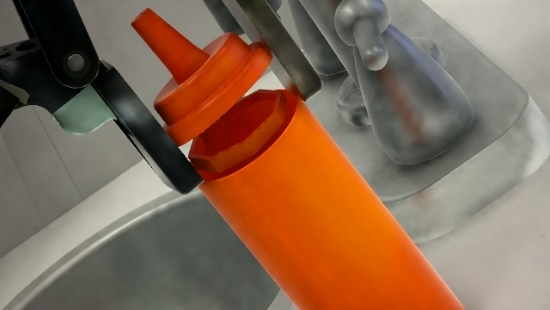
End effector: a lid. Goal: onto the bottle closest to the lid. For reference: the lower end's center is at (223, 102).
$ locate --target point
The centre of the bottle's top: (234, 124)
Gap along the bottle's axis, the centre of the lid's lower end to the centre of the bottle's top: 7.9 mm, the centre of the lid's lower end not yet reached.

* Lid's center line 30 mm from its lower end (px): (146, 13)
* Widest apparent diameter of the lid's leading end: 138 px
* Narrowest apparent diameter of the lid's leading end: 21 px
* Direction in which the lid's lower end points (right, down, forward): [0.65, 0.74, 0.19]
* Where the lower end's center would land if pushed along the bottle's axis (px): (240, 126)
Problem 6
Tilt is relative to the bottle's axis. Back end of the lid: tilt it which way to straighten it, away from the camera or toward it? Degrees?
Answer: Toward the camera, 11.4°
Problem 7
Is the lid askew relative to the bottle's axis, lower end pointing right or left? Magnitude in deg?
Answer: Right, 6.0°
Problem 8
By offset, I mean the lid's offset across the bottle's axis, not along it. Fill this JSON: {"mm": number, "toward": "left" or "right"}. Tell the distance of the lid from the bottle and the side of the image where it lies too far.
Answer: {"mm": 1, "toward": "right"}
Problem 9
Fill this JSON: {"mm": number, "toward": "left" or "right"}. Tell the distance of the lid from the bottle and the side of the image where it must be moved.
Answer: {"mm": 1, "toward": "left"}
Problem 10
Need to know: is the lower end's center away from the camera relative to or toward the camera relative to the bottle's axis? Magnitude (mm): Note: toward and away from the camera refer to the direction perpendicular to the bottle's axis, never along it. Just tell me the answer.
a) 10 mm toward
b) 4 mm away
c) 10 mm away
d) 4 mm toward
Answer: d
